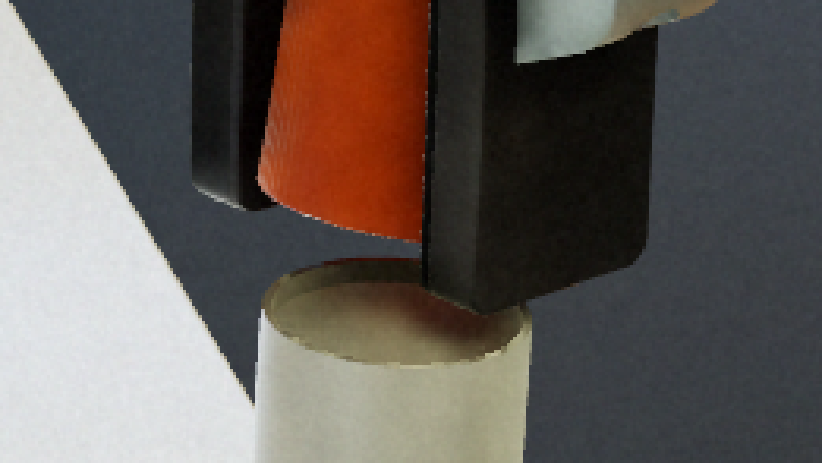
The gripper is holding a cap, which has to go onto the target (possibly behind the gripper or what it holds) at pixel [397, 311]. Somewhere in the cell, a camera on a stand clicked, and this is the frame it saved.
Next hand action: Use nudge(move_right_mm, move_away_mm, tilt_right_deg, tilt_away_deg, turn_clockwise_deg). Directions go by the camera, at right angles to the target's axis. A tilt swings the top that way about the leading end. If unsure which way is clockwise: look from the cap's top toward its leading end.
nudge(-0.4, -13.2, -5, -9, 0)
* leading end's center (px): (409, 204)
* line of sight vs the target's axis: 66 deg
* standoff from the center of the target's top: 4.6 mm
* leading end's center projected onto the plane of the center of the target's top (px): (406, 251)
